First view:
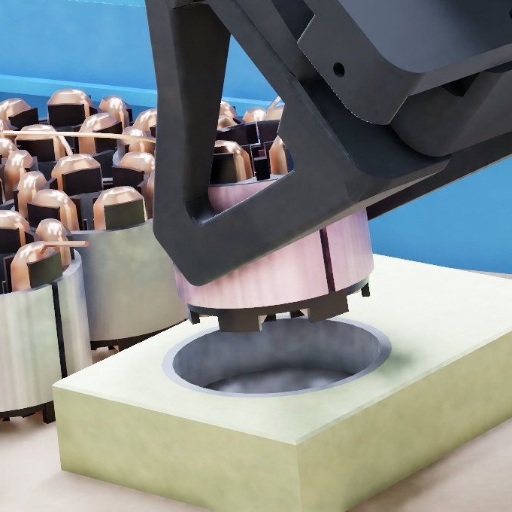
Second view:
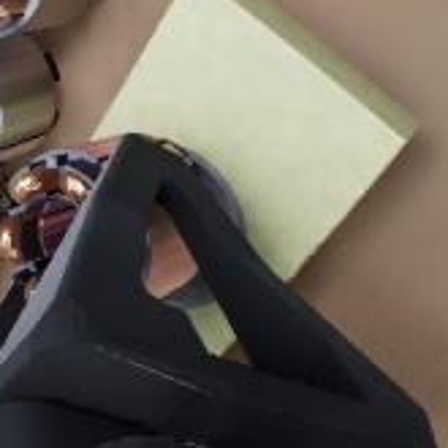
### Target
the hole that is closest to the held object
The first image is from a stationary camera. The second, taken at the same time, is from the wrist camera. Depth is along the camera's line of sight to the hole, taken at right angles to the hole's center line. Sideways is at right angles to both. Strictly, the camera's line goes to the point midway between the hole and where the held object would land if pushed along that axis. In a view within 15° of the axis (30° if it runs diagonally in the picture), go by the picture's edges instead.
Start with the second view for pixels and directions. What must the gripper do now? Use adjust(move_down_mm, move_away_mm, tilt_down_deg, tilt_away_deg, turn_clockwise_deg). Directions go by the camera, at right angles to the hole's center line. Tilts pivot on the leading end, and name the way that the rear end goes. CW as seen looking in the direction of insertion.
adjust(5.4, 4.8, 6, -1, 0)
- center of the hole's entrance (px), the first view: (276, 354)
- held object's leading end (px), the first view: (279, 305)
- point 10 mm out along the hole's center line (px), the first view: (272, 304)
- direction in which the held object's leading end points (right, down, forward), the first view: [0.15, 0.97, 0.20]
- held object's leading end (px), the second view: (152, 209)
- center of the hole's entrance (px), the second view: (165, 227)
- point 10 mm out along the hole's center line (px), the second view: (144, 241)
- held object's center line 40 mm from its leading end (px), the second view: (35, 254)
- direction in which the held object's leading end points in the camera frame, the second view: [0.64, -0.15, 0.75]
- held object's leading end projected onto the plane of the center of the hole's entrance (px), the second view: (167, 200)
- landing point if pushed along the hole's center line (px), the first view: (283, 341)
